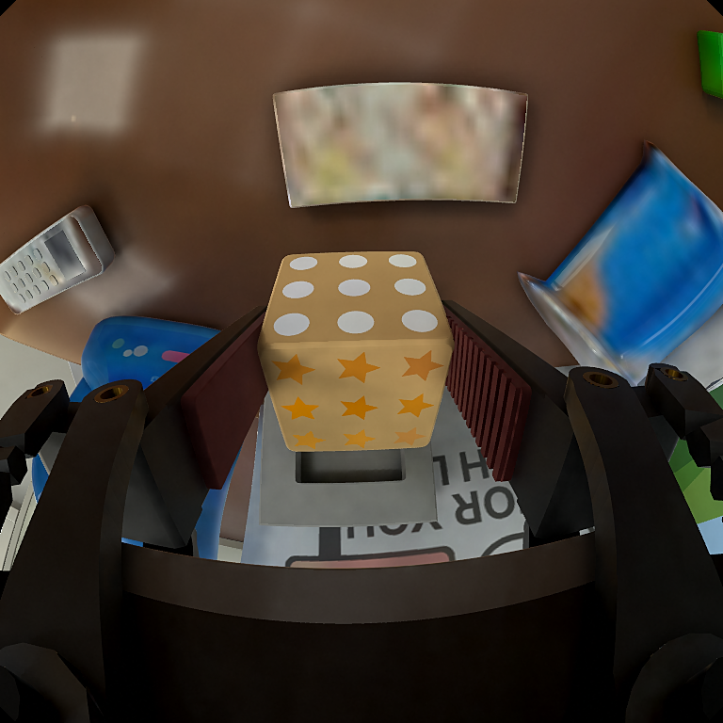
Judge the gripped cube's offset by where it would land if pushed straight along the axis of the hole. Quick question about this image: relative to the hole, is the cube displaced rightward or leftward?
It's displaced rightward.
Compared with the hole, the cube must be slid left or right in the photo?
Left
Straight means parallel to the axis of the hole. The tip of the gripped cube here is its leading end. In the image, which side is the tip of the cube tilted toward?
Left
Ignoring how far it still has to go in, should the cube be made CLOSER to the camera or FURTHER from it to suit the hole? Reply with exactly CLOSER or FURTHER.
CLOSER
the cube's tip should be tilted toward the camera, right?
no
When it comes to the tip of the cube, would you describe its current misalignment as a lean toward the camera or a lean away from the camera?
Toward
